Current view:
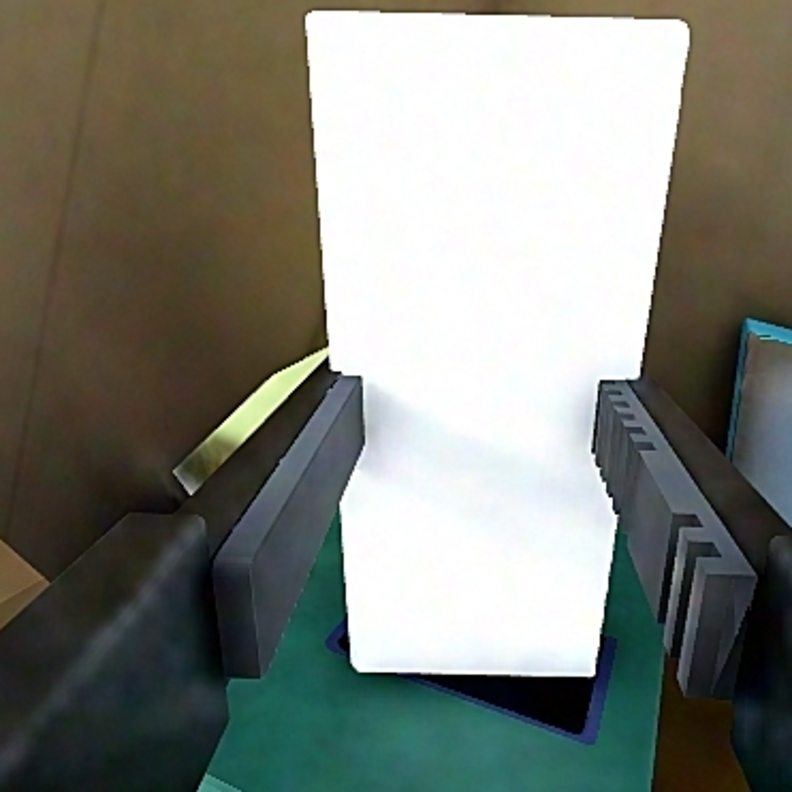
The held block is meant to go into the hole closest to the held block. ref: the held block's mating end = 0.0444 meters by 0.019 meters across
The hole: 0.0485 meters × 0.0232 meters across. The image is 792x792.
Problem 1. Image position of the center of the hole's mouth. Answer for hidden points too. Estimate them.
(471, 642)
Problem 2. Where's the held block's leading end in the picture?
(473, 635)
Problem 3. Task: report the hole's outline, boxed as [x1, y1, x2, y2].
[333, 575, 605, 736]
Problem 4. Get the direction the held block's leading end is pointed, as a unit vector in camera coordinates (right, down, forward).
[-0.02, 0.94, 0.35]
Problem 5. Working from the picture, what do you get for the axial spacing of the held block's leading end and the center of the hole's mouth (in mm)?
2.2 mm
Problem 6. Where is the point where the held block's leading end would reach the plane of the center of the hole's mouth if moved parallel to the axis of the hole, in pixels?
(472, 645)
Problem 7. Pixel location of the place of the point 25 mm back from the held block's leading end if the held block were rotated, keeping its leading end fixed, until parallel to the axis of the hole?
(476, 522)
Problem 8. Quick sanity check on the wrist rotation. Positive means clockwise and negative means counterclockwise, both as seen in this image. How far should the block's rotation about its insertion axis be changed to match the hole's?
22°
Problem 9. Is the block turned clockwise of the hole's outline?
No.
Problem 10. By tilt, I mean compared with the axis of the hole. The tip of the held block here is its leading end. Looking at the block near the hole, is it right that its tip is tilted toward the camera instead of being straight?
No
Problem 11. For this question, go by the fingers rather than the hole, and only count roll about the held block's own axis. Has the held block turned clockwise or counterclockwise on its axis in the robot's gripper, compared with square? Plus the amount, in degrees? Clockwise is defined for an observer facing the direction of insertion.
counterclockwise, 1°
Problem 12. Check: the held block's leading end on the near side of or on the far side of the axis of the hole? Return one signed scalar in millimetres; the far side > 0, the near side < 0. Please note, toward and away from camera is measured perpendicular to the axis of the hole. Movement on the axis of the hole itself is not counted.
-0.5
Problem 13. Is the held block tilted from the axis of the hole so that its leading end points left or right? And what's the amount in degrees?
0°
